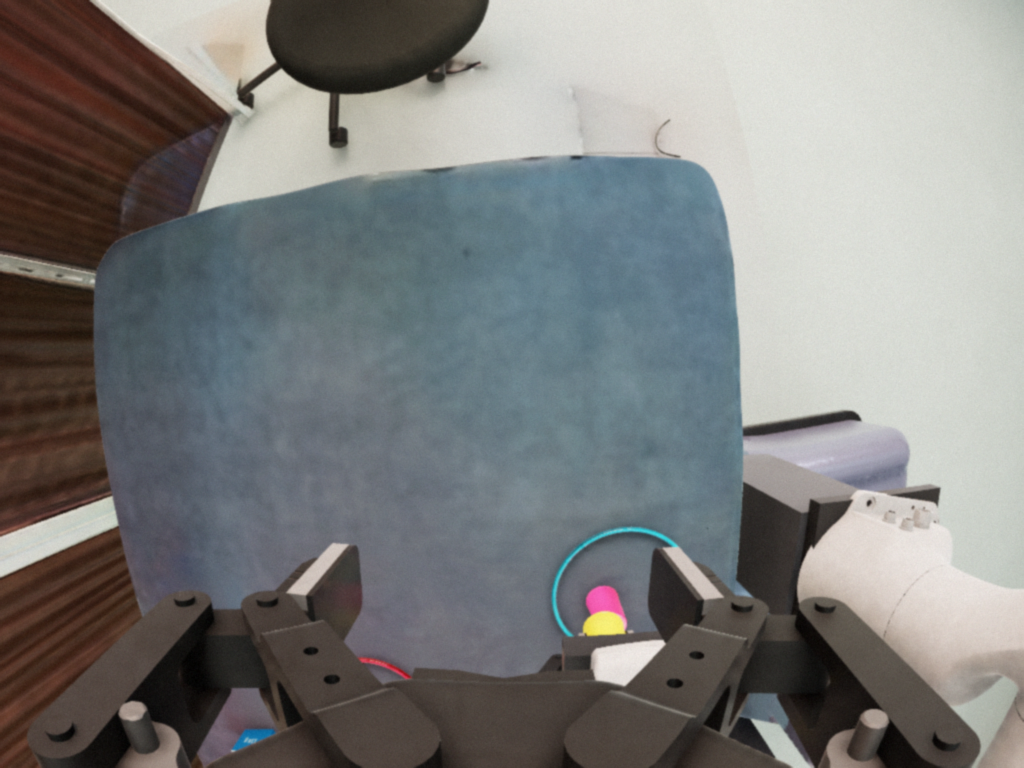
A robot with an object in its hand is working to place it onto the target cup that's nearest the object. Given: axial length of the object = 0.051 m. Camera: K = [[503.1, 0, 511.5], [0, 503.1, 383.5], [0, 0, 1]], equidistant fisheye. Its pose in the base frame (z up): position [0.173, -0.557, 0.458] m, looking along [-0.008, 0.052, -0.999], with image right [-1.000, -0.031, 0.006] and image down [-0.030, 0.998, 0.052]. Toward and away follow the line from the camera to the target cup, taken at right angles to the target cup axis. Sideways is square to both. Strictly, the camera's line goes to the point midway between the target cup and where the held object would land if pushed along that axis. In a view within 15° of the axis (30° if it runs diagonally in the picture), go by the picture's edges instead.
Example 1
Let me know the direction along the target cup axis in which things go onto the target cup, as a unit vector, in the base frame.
[0.00, 0.00, -1.00]

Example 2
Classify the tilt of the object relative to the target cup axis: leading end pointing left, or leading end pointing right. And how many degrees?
3 degrees right

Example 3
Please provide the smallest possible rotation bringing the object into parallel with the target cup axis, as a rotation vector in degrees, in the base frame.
[0, -3, 0]
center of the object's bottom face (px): [603, 628]
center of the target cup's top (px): [612, 626]
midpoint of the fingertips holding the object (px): [605, 644]
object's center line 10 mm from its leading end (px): [604, 634]
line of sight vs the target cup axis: 33 degrees
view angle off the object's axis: 32 degrees
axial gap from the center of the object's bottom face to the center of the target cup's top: 2.6 mm
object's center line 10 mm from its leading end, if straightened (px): [605, 634]
